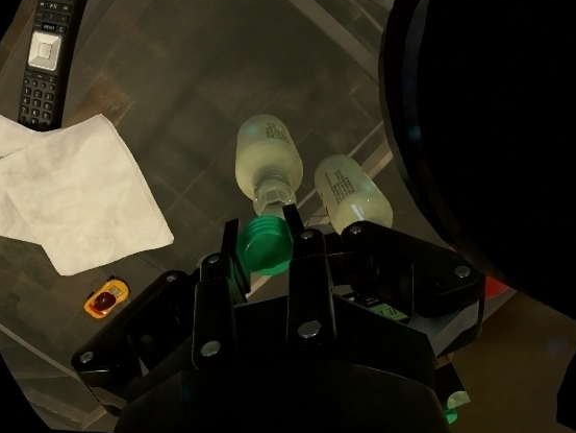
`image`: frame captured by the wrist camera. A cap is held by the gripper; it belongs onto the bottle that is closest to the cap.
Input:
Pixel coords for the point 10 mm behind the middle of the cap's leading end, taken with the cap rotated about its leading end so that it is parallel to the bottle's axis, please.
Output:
(268, 246)

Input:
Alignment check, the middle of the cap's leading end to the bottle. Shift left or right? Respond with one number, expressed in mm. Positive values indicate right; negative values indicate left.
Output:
+6.5

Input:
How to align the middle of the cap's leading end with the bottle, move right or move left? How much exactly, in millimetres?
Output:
6.5 mm right

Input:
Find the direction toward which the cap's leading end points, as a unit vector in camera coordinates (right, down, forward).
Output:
[0.03, -0.43, 0.90]

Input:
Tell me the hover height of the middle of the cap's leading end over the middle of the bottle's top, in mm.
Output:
14.4

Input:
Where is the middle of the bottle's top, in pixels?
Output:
(276, 215)

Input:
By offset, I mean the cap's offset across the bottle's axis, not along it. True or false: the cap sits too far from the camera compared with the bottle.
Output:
True

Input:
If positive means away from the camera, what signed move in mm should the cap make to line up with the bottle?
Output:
-3.8 mm

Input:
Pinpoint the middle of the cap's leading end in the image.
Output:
(267, 236)

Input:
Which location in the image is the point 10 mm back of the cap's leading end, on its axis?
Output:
(268, 247)

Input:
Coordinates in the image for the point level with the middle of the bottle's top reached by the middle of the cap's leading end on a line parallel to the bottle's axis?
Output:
(265, 223)
